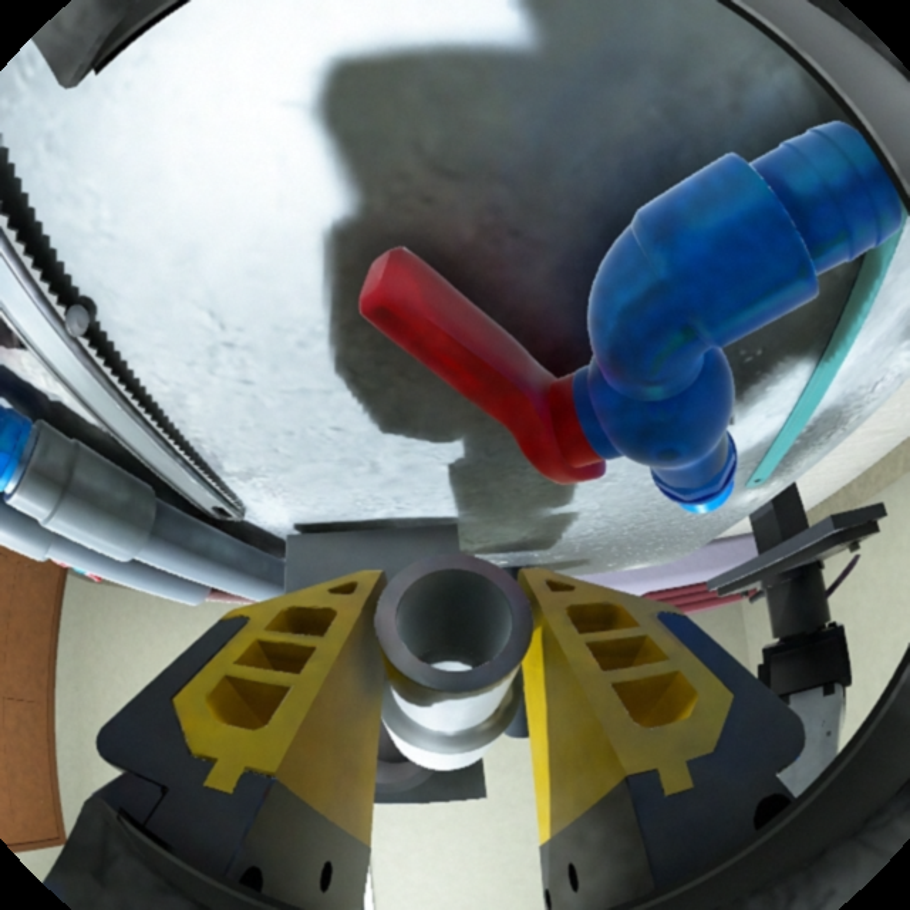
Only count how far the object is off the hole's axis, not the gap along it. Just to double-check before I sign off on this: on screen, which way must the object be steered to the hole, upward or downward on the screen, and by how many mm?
Downward, 10 mm
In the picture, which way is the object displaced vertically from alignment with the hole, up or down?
Up
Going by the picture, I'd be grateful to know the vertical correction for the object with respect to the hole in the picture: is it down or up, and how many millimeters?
Down, 10 mm
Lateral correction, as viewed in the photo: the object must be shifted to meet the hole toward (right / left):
Left
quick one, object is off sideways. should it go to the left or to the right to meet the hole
to the left
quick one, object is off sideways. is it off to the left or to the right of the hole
to the right
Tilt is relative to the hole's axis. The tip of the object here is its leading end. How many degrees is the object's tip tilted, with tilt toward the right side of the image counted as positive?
-2°
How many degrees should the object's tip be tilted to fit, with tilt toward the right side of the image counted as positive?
2°
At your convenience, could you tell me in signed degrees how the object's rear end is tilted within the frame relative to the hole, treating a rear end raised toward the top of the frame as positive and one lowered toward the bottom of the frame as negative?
+22°
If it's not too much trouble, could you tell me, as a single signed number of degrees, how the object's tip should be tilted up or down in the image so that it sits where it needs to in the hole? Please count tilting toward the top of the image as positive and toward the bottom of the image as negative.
+22°
